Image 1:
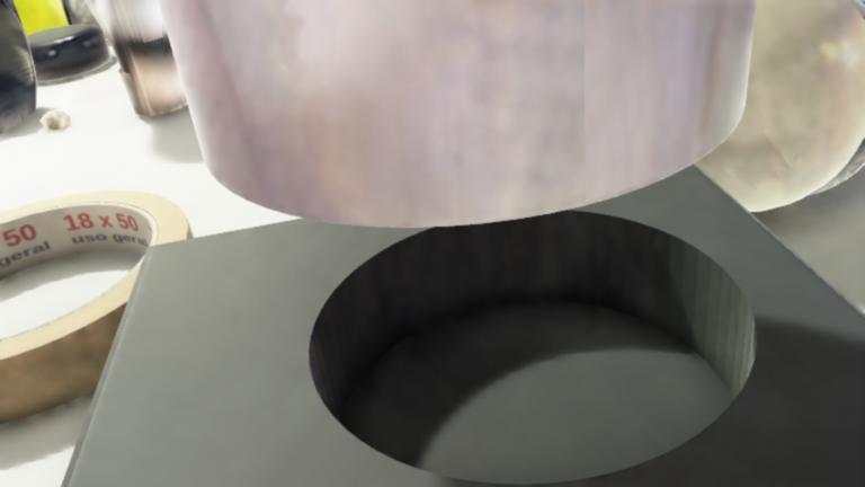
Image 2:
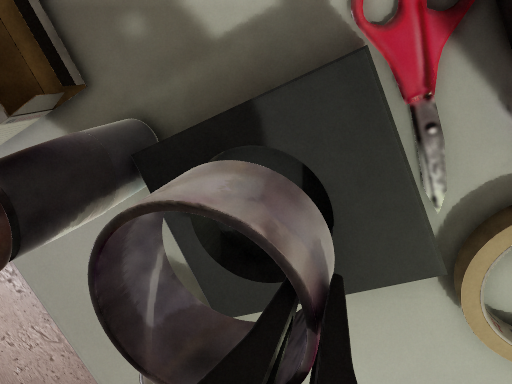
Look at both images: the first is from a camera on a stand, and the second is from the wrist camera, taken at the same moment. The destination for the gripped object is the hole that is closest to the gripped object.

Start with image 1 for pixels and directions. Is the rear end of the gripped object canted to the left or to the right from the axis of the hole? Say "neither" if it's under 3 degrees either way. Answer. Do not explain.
neither

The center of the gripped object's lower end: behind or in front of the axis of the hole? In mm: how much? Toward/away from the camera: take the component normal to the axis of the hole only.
4 mm in front

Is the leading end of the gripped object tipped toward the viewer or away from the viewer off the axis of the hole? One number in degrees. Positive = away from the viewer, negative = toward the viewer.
0

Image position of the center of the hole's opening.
(522, 313)

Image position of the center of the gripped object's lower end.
(465, 101)

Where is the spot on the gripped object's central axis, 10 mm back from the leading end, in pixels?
(459, 36)

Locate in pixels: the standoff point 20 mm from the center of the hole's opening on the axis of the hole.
(514, 221)

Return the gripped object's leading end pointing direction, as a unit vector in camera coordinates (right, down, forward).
[0.11, 0.86, 0.50]

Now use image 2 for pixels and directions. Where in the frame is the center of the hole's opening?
(257, 218)

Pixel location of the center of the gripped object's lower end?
(239, 250)

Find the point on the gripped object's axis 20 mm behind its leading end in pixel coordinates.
(221, 276)

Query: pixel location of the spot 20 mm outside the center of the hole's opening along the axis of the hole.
(246, 235)

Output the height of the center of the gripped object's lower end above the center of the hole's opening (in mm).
45

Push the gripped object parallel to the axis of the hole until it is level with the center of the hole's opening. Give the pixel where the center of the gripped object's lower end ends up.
(266, 209)

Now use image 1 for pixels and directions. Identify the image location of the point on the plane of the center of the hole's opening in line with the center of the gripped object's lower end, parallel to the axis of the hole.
(491, 331)

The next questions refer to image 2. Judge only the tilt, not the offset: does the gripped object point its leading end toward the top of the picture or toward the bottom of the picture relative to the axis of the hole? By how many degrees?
1 degree up

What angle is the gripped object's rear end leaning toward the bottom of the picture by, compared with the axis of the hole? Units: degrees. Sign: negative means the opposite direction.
1

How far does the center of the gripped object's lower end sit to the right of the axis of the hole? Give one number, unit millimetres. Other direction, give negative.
5

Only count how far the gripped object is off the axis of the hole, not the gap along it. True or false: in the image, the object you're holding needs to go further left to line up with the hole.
True
